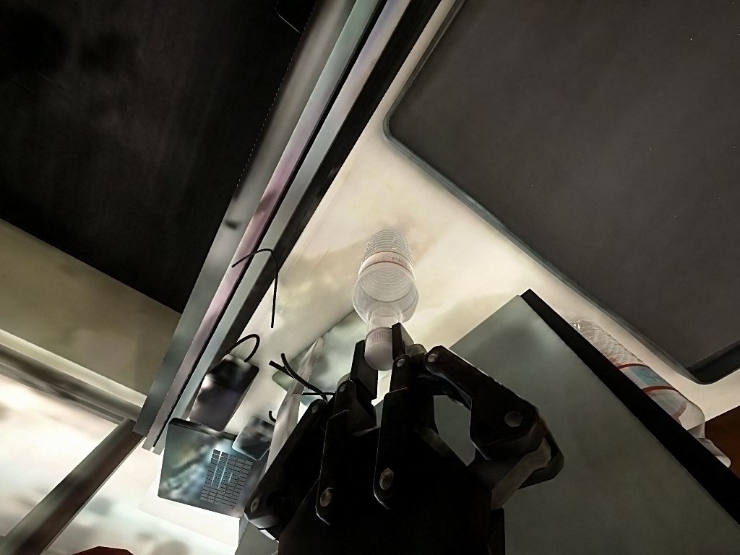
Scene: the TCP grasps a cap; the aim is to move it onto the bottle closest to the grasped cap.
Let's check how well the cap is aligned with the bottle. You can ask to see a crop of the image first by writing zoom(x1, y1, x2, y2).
zoom(320, 270, 420, 370)
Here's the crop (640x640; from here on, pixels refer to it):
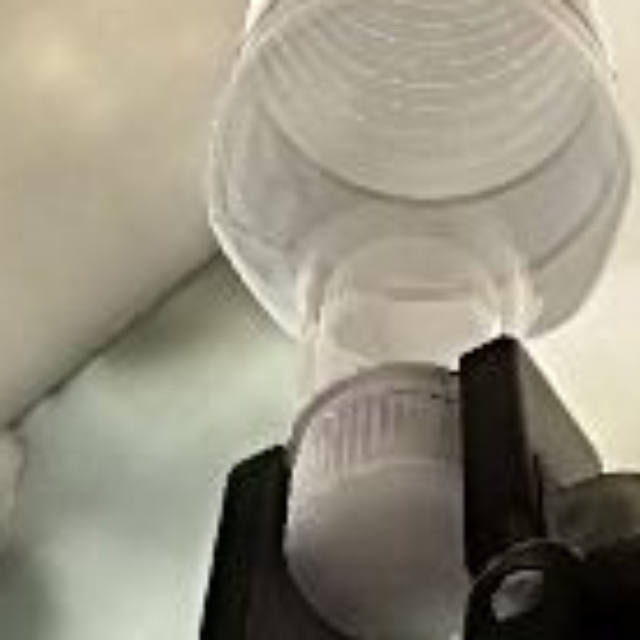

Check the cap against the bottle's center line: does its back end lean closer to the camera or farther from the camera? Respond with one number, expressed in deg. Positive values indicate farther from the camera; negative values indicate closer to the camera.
0

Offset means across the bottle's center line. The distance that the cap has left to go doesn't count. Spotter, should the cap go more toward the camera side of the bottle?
Yes

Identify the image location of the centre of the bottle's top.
(407, 375)

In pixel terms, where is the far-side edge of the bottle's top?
(404, 451)

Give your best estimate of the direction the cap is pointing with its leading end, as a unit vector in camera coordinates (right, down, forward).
[0.05, -0.43, 0.90]

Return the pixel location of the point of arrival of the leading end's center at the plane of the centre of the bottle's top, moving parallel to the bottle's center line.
(409, 401)

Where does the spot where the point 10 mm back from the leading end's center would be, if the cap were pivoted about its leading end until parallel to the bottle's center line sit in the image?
(403, 517)
